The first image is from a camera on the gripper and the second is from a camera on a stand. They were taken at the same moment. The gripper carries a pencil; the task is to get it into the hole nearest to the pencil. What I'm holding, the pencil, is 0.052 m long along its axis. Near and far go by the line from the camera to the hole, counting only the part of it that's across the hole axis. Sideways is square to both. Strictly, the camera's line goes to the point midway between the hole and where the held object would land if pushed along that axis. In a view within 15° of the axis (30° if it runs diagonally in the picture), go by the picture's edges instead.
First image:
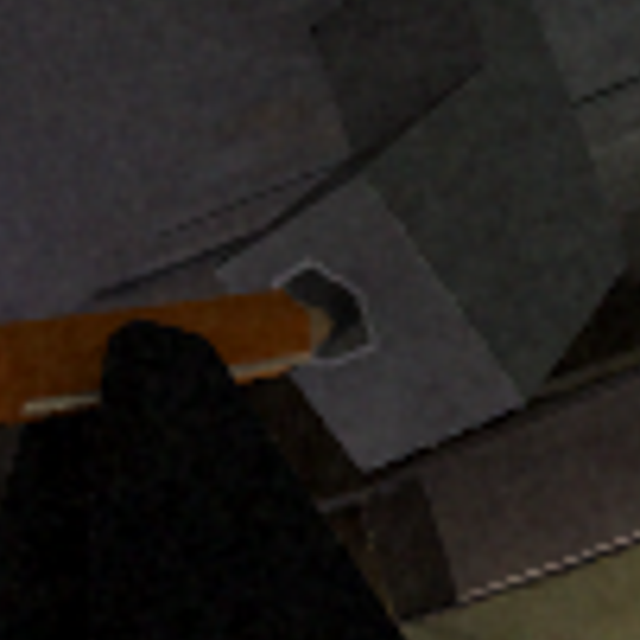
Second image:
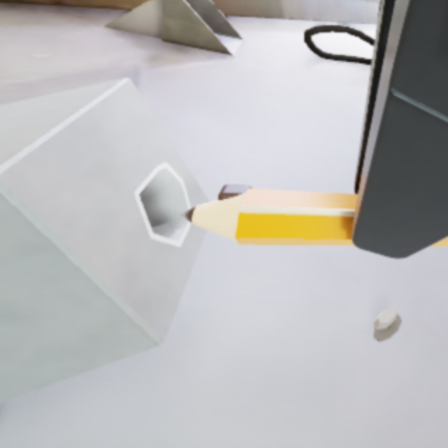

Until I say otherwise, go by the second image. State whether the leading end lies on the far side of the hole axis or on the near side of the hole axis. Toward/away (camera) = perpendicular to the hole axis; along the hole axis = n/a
Near side
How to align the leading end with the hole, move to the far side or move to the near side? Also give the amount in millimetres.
5 mm to the far side
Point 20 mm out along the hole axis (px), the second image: x=279, y=171
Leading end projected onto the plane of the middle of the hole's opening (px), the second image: x=154, y=221
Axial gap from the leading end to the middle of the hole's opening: 4 mm
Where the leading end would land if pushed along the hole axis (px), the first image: x=352, y=306
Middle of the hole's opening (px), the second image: x=167, y=204
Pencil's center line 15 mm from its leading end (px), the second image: x=273, y=217
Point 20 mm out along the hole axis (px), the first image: x=233, y=401
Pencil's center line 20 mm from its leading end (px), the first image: x=219, y=341
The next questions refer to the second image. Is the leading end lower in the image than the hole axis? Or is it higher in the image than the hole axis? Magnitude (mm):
2 mm lower
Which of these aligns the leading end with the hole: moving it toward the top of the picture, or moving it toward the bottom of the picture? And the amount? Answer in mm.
2 mm up
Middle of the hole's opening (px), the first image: x=323, y=316
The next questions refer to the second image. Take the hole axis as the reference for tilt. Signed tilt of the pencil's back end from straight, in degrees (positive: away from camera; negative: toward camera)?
+9°
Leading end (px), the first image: x=335, y=321
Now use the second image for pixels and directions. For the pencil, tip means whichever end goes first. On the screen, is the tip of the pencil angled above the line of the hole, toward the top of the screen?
Yes
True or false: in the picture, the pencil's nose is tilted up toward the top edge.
True
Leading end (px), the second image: x=179, y=214
